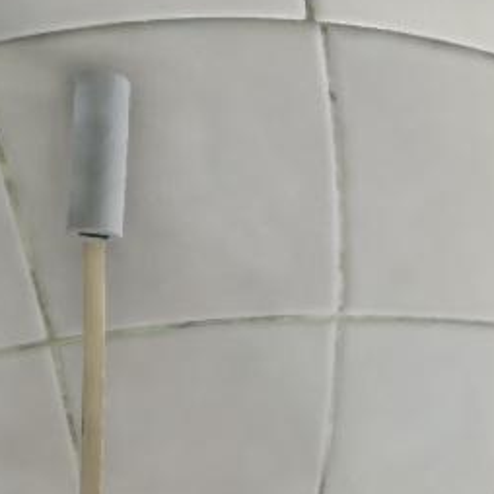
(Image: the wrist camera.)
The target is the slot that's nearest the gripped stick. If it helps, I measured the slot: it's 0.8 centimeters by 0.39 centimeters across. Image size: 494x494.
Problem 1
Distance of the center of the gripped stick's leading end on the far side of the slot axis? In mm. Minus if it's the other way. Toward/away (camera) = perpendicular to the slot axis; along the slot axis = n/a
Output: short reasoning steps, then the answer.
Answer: Leading end at [93, 242], slot at [93, 235]
Gap along the axis ≈ 3.1 mm
Pushed straight in, it lands at [94, 232]
Its miss has a component of 3.4 px nearer to the camera
Scale that way ≈ 0.94 px/mm
Offset = 3.4 / 0.94 = 3.6 mm
Answer: -3.6
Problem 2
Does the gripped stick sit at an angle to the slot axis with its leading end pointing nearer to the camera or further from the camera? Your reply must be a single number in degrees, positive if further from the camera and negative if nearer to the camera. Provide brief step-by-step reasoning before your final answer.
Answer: If it were straight, the gripped stick would be seen about 75° from end-on
It's seen about 73° from end-on
Its rear end leans 75 - 73 = 2° nearer to the camera, so its leading end points further from the camera
Answer: 2
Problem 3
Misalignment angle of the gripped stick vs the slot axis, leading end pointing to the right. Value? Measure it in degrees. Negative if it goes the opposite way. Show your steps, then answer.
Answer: Leading end at [93, 242]
50 mm back along its center line: [92, 424]
If it were straight, that would be at [77, 423]
The difference has a component of 14.5 px to the right
At about 3.78 px/mm, that's 14.5 / 3.78 = 3.8 mm
Its rear end leans asin(3.8 / 50) = 4° that way, so its leading end points to the left
Answer: -4
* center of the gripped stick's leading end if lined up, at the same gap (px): [92, 245]
